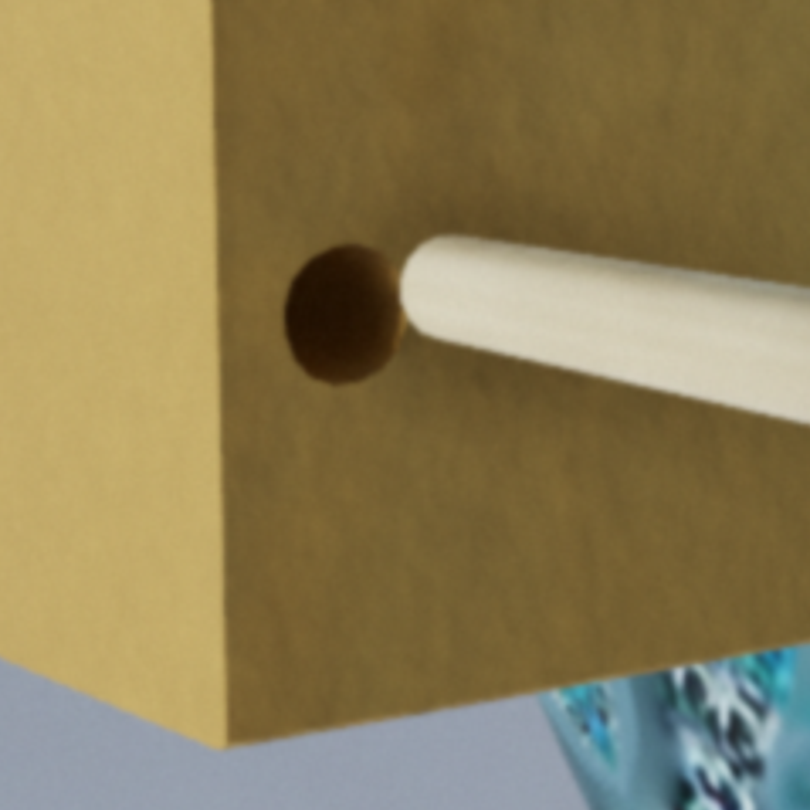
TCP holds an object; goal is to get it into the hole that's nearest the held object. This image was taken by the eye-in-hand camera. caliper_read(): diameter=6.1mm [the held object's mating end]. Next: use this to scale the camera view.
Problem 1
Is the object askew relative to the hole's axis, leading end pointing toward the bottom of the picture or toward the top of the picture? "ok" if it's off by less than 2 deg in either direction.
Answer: ok
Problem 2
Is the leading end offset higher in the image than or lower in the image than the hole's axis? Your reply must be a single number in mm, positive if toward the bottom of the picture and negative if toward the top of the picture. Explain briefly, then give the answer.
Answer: Leading end at [441, 286], hole at [346, 314]
Gap along the axis ≈ 9.7 mm
Pushed straight in, it lands at [354, 267]
Its miss has a component of 48.1 px toward the top of the picture
Scale that way ≈ 16.9 px/mm
Offset = 48.1 / 16.9 = 2.8 mm
So: -2.8
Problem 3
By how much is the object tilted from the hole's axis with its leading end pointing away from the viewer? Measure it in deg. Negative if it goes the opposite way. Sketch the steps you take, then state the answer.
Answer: If it were straight, the object would be seen about 33° from end-on
It's seen about 24° from end-on
Its tail end leans 33 - 24 = 9° toward the viewer, so its leading end points away from the viewer
So: +9
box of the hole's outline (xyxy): [284, 243, 407, 385]
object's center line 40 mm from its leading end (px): [772, 348]
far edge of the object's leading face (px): [488, 296]
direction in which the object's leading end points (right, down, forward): [-0.50, -0.07, 0.86]
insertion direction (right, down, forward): [-0.62, -0.11, 0.78]
